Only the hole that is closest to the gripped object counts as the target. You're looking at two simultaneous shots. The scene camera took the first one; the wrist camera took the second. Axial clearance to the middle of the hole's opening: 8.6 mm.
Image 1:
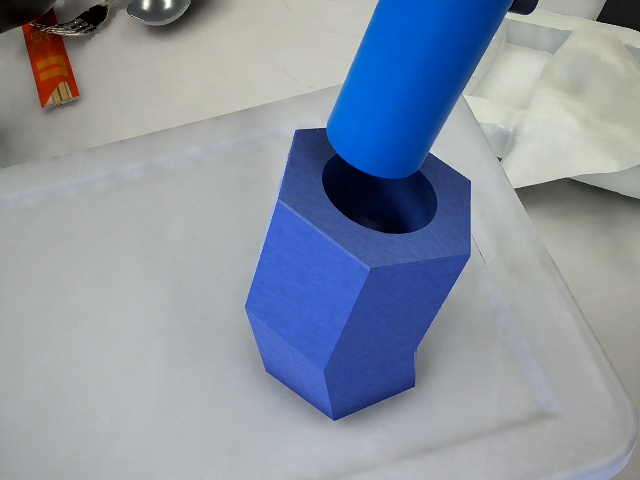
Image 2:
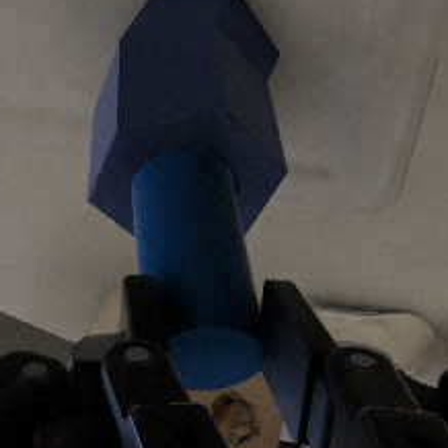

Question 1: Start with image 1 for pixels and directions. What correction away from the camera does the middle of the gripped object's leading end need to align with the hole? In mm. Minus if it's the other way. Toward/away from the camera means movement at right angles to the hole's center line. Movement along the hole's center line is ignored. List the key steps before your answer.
Image 1: leading end at [374, 142], hole at [380, 189]
Image 2: leading end at [181, 184], hole at [184, 188]
Let g be the gap along the axis, d the offset away from image 1's camera, and s the offset to the right in image 1
s ≈ -6.5 mm
In image 1 it looks 11.7 mm out along the axis: 0.77 g + 0.64 d + 0.01 s = 11.7
In image 2 it looks -1.4 mm out along the axis: 0.7 g - 0.59 d + 0.4 s = -1.4
Solving: g = 8.5 mm, d = 8.1 mm
Answer: -8.1

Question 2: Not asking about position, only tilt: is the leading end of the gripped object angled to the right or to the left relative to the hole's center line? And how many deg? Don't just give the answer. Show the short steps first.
Leading end at [374, 142]
30 mm back along its center line: [416, 57]
If it were straight, that would be at [409, 54]
The difference has a component of 7.2 px to the right
At about 3.88 px/mm, that's 7.2 / 3.88 = 1.9 mm
Its rear end leans asin(1.9 / 30) = 4° that way, so its leading end points to the left
Answer: 4° left
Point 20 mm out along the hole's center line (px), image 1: [403, 135]
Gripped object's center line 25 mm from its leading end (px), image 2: [190, 250]
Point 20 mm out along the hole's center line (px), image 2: [188, 236]
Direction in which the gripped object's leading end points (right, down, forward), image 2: [-0.02, -0.73, 0.68]
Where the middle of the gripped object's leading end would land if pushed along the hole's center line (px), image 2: [180, 164]
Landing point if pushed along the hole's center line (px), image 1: [366, 164]

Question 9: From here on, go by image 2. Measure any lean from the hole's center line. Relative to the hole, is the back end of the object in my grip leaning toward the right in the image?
Yes

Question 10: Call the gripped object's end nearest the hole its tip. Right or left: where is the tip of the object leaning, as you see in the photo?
left
